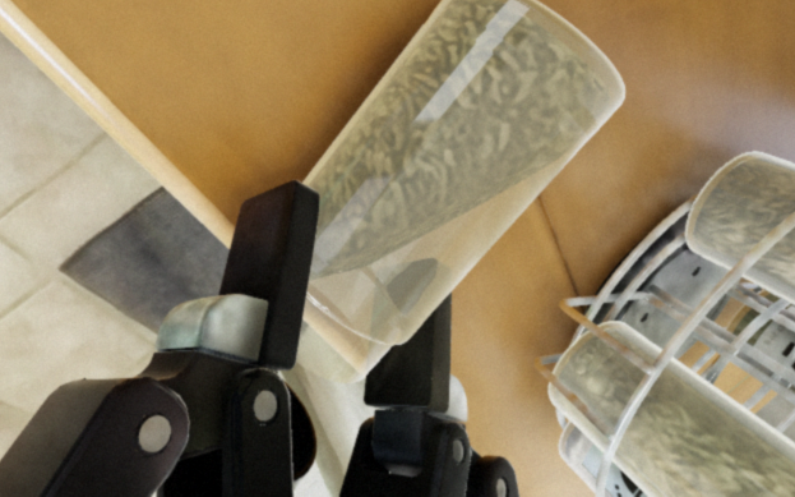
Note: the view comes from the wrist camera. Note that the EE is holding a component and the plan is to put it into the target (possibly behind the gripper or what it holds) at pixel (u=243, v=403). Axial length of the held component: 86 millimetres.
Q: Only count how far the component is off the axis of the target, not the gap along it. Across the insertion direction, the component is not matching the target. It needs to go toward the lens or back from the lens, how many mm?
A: Toward the lens, 4 mm.
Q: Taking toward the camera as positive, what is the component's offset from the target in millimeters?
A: -4 mm
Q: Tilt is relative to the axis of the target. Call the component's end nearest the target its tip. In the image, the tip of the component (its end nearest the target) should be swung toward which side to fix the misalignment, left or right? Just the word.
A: right
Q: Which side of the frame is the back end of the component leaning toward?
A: Right
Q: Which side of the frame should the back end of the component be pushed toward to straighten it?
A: Left
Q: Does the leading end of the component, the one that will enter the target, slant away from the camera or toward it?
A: away
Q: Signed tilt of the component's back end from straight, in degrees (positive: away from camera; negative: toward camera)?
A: -3°
